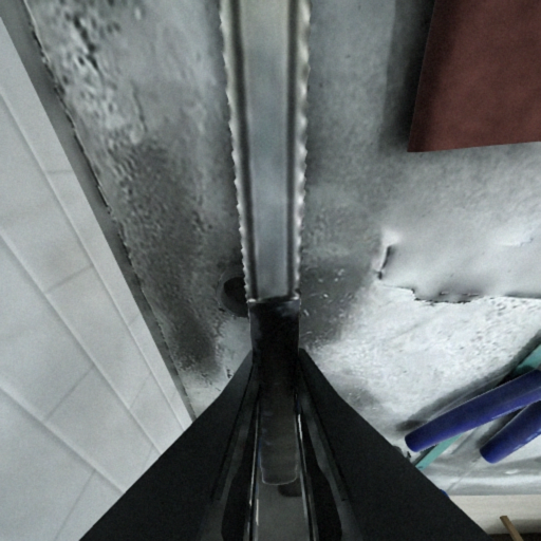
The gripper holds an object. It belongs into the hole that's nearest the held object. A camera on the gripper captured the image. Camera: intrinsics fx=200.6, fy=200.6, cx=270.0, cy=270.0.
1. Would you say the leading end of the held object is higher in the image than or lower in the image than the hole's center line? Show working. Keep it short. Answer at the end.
Leading end at [279, 479], hole at [296, 484]
Gap along the axis ≈ 19.2 mm
Pushed straight in, it lands at [279, 490]
Its miss has a component of 6.7 px down in the image
Scale that way ≈ 2.17 px/mm
Offset = 6.7 / 2.17 = 3.1 mm
Answer: lower
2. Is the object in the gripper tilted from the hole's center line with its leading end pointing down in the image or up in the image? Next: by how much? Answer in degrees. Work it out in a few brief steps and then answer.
Leading end at [279, 479]
50 mm back along its center line: [277, 431]
If it were straight, that would be at [279, 439]
The difference has a component of 8.5 px up in the image
At about 2.42 px/mm, that's 8.5 / 2.42 = 3.5 mm
Its tail end leans asin(3.5 / 50) = 4° that way, so its leading end points down in the image
Answer: 4° down
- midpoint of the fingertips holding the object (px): [275, 360]
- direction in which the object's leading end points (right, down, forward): [0.03, 0.91, 0.41]
